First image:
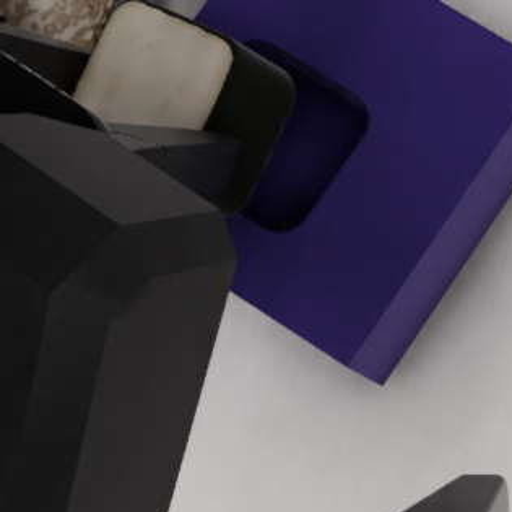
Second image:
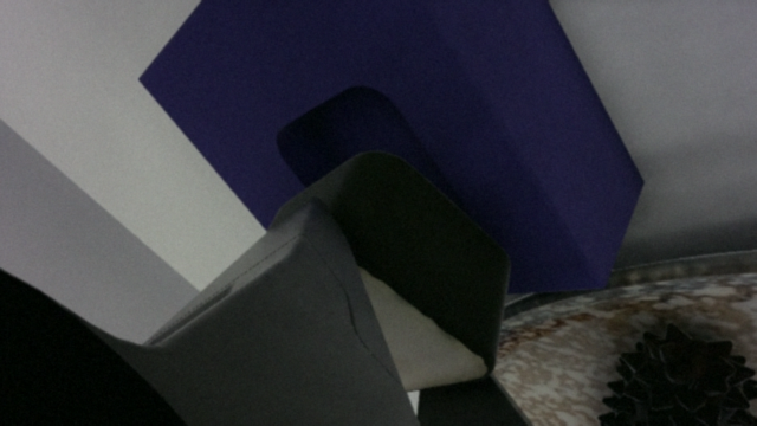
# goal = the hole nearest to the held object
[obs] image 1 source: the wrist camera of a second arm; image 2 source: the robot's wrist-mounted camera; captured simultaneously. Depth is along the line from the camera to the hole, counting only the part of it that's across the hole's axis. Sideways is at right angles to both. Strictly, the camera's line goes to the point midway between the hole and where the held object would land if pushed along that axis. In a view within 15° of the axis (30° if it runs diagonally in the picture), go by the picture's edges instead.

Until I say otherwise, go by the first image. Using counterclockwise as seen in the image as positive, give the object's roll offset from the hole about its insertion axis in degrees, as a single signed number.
5.3
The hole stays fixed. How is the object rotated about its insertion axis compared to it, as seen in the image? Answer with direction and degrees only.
counterclockwise 5.3 degrees
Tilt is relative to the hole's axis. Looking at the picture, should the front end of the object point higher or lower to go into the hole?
lower
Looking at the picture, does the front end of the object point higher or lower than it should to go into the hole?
higher
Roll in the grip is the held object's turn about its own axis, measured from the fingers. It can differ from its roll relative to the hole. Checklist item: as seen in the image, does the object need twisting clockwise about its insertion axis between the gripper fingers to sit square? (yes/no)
Yes
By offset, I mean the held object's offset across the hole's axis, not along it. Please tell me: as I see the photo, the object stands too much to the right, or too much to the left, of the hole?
Too much to the left
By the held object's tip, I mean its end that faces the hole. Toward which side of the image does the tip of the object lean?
Right
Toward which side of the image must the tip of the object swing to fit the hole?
Left
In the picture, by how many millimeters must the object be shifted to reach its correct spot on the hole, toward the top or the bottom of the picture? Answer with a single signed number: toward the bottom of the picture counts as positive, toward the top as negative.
-0.9 mm
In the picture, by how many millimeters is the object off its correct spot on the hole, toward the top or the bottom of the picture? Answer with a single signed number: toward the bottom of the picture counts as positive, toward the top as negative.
+0.9 mm
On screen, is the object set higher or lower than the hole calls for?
lower
